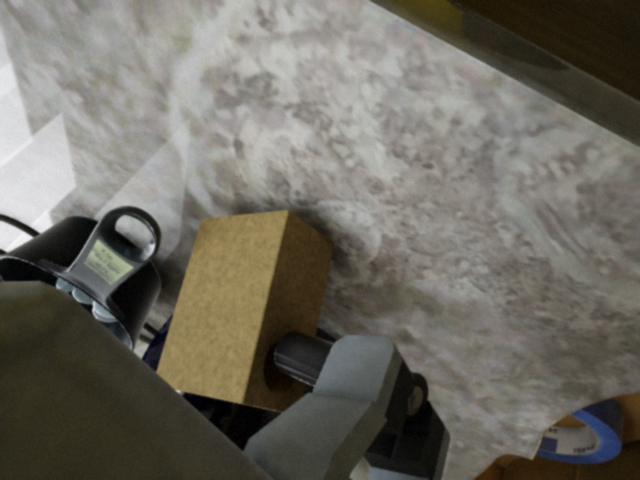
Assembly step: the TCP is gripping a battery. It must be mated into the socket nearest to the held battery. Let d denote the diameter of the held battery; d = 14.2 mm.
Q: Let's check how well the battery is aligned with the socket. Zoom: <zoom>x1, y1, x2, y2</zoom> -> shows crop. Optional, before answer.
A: <zoom>240, 260, 390, 410</zoom>
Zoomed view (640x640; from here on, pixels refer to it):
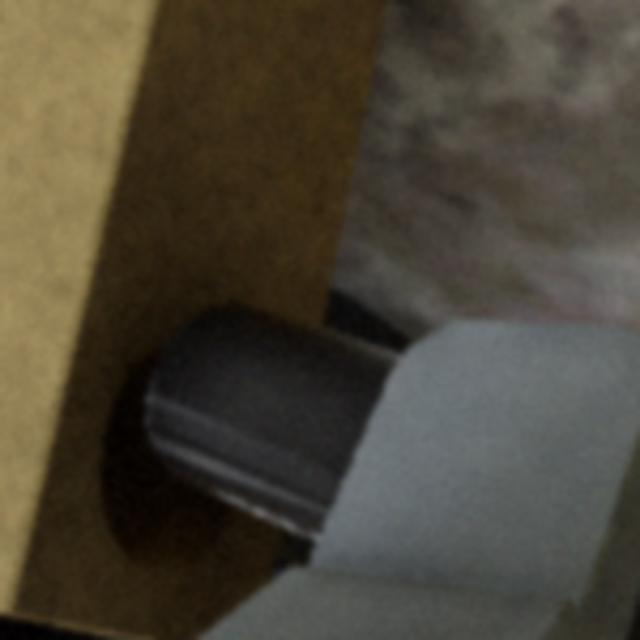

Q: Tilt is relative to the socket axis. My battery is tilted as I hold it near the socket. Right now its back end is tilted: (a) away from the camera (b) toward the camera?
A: b
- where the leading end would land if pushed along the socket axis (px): (192, 386)
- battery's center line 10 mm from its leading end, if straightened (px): (316, 400)

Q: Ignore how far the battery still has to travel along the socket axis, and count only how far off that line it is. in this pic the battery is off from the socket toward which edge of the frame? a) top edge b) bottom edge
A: a

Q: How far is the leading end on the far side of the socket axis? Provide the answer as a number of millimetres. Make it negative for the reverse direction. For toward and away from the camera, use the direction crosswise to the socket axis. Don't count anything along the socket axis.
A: 0
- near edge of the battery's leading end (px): (144, 376)
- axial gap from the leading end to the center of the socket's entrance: 2 mm

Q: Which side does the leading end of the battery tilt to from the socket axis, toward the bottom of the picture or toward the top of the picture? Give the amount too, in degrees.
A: 10 deg up

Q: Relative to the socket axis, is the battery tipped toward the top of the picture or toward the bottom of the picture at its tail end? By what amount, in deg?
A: 10 deg down
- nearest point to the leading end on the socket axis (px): (199, 457)
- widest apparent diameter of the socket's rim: 237 px
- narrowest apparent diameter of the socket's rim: 148 px
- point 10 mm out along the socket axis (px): (280, 469)
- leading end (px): (212, 388)
